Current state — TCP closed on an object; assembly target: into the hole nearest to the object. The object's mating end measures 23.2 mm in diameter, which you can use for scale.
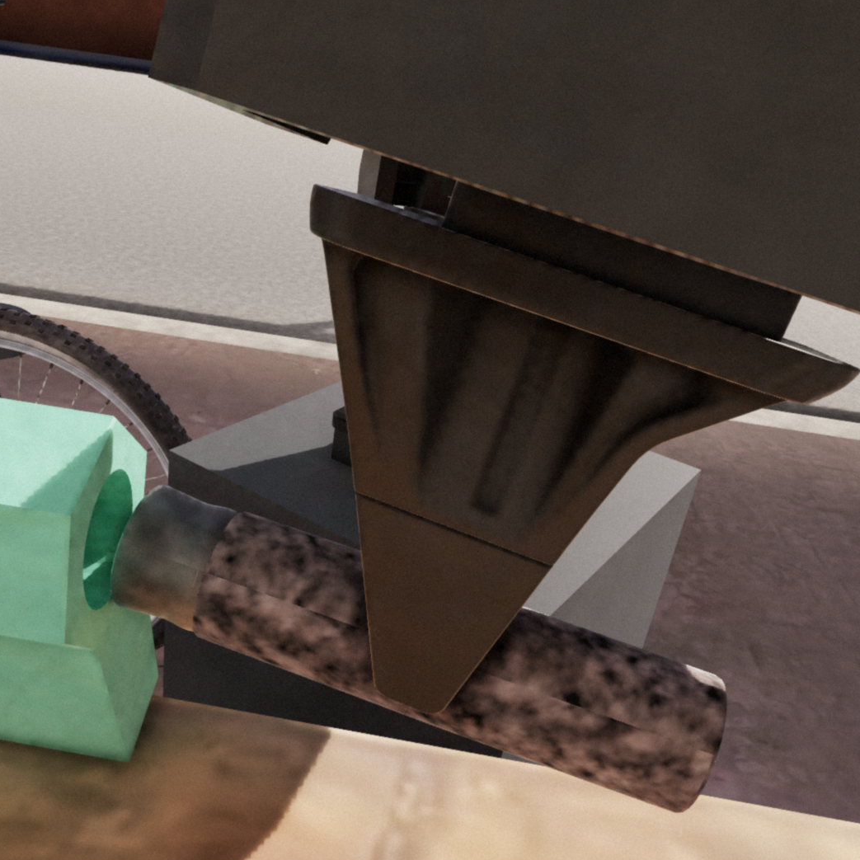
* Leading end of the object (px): [137, 543]
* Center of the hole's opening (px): [109, 539]
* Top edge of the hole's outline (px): [122, 469]
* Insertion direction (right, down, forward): [-0.99, -0.16, 0.05]
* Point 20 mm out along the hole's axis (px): [227, 559]
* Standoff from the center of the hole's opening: 2.3 mm
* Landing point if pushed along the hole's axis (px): [124, 541]

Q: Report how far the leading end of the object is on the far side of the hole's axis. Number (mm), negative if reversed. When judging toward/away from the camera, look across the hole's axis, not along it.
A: 8.9

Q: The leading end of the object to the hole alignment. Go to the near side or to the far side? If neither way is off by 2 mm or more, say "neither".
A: Near side

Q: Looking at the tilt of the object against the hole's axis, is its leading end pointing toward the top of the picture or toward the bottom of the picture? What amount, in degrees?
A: 10° up

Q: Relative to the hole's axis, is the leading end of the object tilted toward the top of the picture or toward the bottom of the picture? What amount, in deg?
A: 10° up

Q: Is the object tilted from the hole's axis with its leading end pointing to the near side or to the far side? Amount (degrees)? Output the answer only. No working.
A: 3° to the far side

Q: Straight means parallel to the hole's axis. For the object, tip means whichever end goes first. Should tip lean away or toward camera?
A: toward
